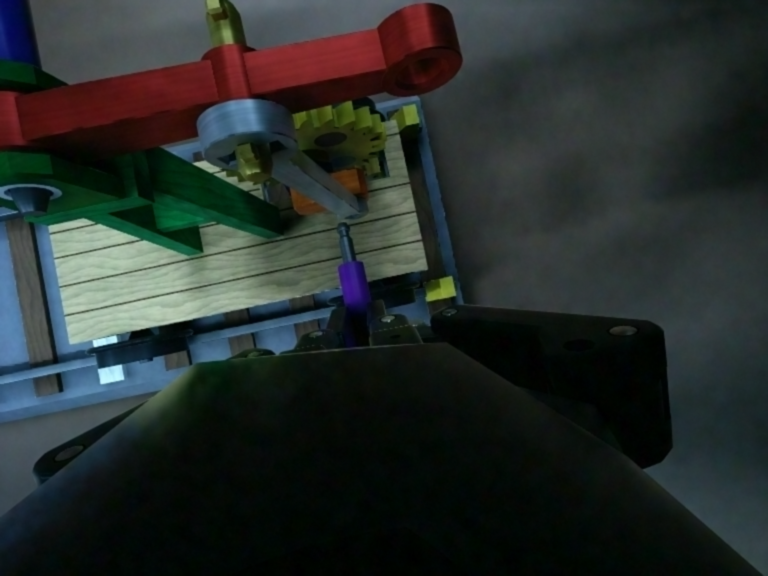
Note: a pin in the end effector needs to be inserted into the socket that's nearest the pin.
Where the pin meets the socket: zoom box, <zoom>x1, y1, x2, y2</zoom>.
<zoom>280, 210, 380, 310</zoom>
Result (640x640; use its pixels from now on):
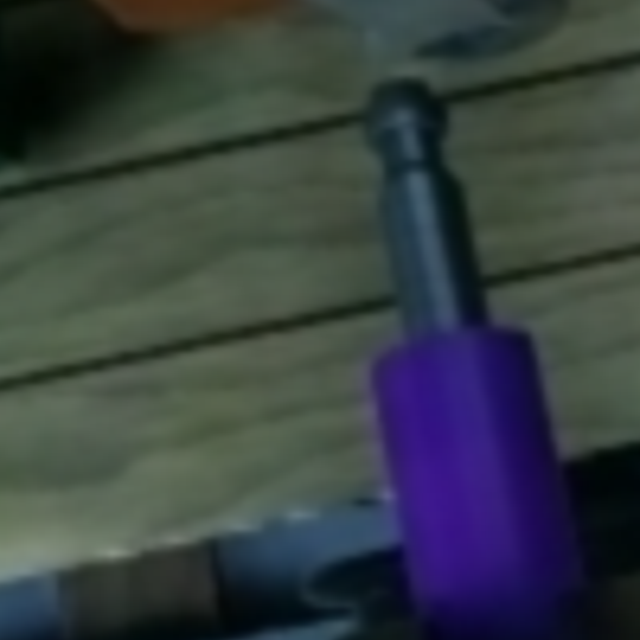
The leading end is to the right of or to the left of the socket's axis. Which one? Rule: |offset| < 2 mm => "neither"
left
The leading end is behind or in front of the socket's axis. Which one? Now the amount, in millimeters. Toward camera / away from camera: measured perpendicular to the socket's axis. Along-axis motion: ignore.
Can't tell exactly from this view: somewhere between 10 mm in front and 0 mm. I'd look again from closer, or from another side.
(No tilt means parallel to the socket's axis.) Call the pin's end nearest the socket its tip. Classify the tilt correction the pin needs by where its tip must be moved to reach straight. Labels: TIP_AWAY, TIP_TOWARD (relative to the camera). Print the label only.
TIP_TOWARD
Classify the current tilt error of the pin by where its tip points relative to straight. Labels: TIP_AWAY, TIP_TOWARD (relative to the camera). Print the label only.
TIP_AWAY
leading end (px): [398, 89]
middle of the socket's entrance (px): [469, 42]
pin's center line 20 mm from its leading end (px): [453, 359]
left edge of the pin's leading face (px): [361, 96]
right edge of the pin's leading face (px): [435, 82]
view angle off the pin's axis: 67°
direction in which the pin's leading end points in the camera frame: [-0.21, -0.95, 0.24]
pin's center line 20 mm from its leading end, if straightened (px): [457, 371]
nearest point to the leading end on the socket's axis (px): [479, 86]
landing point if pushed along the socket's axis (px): [388, 43]
